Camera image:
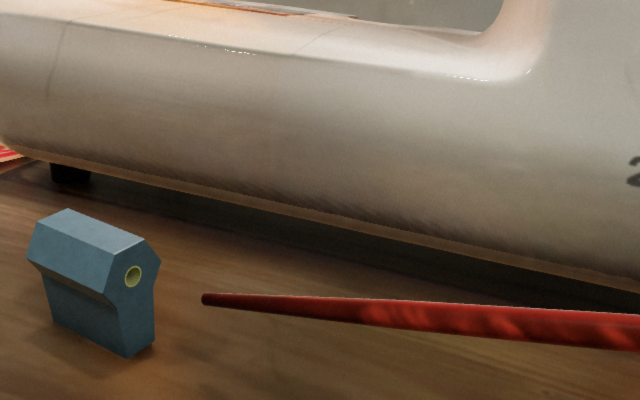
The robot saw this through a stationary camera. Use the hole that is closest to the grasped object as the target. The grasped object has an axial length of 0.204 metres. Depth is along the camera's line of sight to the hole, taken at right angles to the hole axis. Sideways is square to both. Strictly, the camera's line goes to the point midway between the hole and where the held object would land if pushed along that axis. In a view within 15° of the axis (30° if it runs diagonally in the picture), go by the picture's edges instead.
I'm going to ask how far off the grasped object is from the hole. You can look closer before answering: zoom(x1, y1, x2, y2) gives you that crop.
zoom(110, 220, 290, 400)
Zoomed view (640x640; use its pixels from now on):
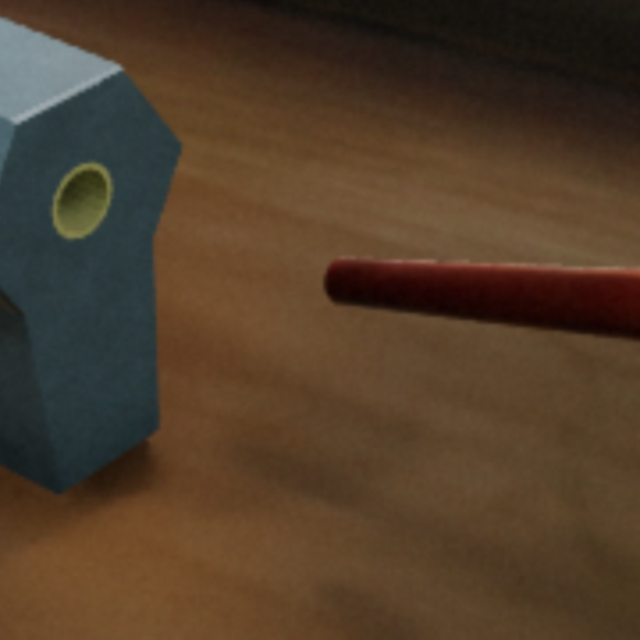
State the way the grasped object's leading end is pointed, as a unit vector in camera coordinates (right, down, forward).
[-0.77, 0.02, 0.63]
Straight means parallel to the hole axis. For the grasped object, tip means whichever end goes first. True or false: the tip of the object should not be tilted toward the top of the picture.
False
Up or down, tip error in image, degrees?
Down 12.1°
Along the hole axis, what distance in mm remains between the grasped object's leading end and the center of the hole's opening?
20.3 mm
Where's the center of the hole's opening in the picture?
[82, 200]
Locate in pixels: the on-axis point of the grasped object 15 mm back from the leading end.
[473, 293]
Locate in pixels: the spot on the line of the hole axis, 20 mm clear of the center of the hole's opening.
[270, 283]
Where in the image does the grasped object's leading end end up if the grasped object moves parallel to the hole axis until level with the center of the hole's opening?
[145, 199]
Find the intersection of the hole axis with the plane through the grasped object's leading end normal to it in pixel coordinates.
[272, 284]
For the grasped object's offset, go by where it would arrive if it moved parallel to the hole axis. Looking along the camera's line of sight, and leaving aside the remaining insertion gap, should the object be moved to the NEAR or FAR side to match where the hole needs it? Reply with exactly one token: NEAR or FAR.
NEAR
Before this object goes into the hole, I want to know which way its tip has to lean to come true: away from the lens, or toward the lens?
Toward the lens
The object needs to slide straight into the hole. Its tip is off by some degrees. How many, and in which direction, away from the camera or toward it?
12.8 degrees, away from the camera.
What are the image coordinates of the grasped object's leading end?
[333, 280]
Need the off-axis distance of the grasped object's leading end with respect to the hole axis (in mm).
6.9
